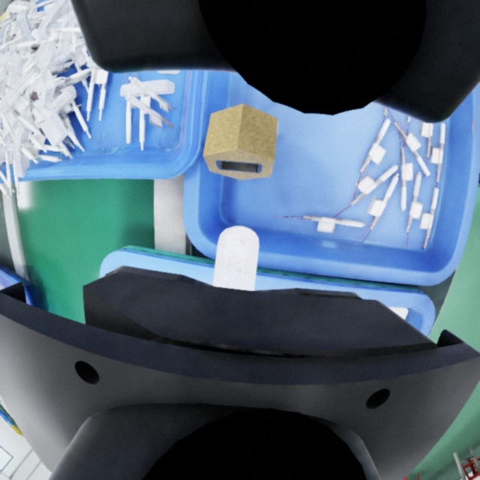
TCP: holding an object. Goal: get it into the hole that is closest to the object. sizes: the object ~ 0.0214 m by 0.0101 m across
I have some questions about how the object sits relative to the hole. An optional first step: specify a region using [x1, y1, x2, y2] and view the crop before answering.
[130, 110, 370, 350]
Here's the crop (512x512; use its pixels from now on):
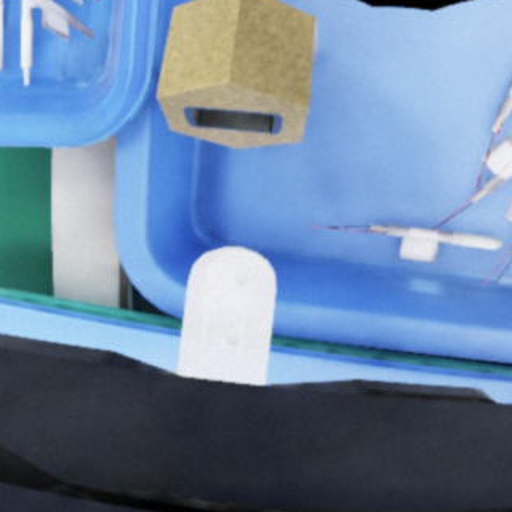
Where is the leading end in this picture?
(236, 248)
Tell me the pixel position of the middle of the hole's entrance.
(233, 120)
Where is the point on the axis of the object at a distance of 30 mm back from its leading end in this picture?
(222, 368)
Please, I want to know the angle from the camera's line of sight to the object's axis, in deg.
81°
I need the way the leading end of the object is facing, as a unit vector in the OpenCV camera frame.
[0.11, -0.99, 0.10]
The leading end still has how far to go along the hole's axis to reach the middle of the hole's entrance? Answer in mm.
38 mm
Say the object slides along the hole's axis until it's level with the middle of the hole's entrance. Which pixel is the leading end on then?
(252, 109)
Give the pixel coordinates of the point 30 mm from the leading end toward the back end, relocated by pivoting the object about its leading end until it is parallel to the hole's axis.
(222, 368)
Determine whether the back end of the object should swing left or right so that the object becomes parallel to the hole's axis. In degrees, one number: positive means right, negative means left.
0
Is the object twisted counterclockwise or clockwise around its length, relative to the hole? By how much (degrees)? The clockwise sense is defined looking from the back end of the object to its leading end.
clockwise, 27°
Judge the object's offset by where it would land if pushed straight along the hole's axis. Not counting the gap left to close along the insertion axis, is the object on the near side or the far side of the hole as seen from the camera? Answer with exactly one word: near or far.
near
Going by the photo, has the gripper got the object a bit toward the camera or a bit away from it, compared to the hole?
A bit toward the camera, 9 mm.
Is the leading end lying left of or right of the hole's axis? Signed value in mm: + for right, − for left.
+5
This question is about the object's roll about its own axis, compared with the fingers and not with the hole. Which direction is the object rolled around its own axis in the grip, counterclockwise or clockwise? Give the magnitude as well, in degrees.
clockwise, 23°
